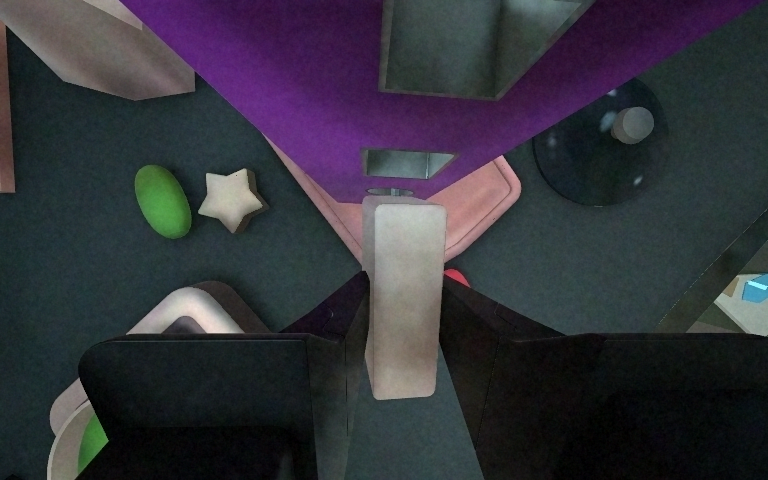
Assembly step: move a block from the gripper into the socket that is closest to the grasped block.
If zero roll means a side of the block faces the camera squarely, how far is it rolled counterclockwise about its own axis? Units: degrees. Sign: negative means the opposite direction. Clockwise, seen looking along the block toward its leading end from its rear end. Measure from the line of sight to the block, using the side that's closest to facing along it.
-15
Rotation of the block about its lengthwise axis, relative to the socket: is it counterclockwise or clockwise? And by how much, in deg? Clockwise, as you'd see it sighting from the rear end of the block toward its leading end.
clockwise, 9°
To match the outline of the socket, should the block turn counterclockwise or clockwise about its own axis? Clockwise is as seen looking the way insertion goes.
counterclockwise
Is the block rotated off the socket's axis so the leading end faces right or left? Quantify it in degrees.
left, 1°
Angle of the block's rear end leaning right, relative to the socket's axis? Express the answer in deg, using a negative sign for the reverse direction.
+1
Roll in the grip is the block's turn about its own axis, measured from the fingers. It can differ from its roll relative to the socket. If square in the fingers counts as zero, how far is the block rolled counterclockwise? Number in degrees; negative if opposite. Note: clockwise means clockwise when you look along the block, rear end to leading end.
-9
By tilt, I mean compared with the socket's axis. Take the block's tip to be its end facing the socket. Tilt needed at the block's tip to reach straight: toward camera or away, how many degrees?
Away, 12°
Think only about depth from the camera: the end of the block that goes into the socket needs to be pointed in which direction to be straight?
Away from the camera
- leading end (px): (399, 198)
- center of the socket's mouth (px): (403, 166)
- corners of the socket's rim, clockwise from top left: (365, 148), (455, 154), (428, 179), (366, 175)
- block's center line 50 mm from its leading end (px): (394, 323)
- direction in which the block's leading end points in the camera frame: [0.03, -0.97, -0.24]
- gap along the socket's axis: 10.9 mm
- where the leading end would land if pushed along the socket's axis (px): (401, 167)
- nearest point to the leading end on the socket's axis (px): (401, 198)
